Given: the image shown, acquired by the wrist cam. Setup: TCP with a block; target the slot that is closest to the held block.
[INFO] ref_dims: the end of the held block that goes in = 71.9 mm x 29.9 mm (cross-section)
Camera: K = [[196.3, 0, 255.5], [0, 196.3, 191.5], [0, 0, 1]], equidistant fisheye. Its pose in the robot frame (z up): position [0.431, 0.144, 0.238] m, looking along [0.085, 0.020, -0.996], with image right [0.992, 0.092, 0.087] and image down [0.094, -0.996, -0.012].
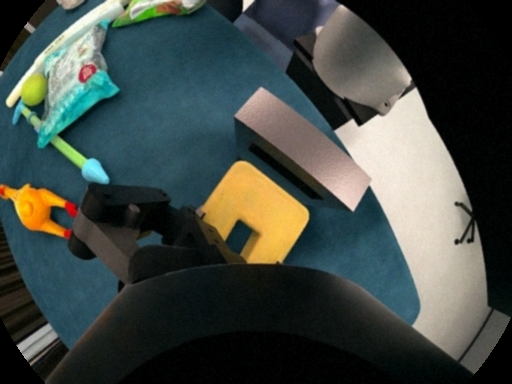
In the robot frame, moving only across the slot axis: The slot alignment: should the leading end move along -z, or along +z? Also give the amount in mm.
Hard to tell from this view: somewhere between 6 mm -z and 8 mm +z. I'd look again from closer, or from another side.
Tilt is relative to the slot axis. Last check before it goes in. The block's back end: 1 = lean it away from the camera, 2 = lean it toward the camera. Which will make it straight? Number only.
1
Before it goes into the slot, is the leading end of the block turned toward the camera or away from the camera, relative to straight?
away
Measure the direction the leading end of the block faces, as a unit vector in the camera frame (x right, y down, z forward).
[0.58, -0.80, 0.16]
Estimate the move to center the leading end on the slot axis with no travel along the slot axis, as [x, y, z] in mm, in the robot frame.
[0.2, -0.1, 0.2]
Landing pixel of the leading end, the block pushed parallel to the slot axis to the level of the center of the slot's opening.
(284, 172)
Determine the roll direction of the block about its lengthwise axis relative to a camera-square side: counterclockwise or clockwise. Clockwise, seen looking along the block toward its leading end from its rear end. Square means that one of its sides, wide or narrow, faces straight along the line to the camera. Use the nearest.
clockwise
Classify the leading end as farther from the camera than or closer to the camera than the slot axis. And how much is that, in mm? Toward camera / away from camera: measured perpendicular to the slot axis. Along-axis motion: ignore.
Hard to tell from this view: probably between 5 mm closer and 11 mm farther. A closer look or another angle would help.
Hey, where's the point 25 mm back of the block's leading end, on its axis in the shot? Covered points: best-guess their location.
(255, 212)
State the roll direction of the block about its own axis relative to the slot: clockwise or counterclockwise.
clockwise
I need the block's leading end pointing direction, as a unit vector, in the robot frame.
[0.52, 0.85, -0.10]
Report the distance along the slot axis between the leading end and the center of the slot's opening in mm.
15 mm
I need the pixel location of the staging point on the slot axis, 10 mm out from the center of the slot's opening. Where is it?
(277, 182)
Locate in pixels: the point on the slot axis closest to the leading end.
(273, 187)
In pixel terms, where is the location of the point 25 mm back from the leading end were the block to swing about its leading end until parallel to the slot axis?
(254, 212)
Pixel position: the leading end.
(273, 187)
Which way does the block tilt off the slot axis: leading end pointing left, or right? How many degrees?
1 deg left
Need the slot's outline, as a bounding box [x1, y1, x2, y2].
[248, 140, 325, 199]
